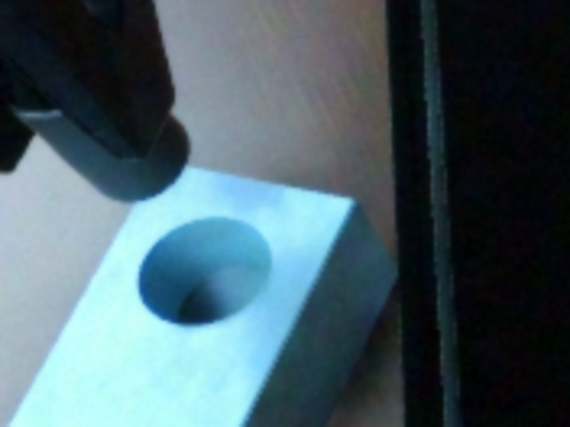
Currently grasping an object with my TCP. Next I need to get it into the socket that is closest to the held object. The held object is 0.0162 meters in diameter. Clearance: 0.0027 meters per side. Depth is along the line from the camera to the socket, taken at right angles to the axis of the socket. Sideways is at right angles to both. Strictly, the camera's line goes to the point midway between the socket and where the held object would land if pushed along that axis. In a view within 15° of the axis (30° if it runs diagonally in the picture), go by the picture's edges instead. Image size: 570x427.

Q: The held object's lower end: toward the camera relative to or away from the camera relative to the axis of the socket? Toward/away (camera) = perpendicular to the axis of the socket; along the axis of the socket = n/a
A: away

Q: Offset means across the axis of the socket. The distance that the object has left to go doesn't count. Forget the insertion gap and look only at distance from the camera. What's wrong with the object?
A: Too far from the camera.

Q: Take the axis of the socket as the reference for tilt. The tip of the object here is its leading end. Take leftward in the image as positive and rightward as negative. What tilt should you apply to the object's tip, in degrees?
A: 7°

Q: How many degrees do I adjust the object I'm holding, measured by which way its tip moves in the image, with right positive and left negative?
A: -7°
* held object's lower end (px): (142, 159)
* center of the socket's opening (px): (204, 270)
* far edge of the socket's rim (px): (173, 229)
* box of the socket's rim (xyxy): [137, 217, 271, 326]
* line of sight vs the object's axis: 50°
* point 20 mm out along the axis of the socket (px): (134, 181)
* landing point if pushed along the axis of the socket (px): (203, 239)
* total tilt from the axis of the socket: 7°
